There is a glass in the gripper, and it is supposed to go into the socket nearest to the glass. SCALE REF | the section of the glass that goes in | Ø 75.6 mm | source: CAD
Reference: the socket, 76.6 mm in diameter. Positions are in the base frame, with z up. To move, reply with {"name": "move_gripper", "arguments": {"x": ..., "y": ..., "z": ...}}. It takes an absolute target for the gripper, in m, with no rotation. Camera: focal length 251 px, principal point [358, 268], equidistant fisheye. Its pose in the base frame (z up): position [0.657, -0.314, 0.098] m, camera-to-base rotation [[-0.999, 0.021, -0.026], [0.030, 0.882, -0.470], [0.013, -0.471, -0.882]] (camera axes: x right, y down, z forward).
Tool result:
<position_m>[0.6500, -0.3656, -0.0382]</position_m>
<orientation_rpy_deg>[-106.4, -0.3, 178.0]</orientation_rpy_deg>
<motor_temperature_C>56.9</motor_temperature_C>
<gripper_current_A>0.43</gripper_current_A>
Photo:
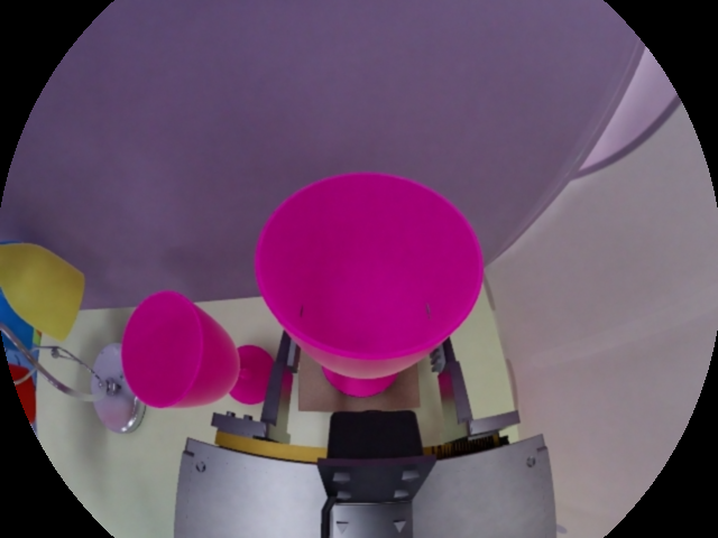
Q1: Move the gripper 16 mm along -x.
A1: {"name": "move_gripper", "arguments": {"x": 0.6340, "y": -0.3656, "z": -0.0382}}
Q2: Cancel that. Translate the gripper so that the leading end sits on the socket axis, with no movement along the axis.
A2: {"name": "move_gripper", "arguments": {"x": 0.6501, "y": -0.3655, "z": -0.0382}}
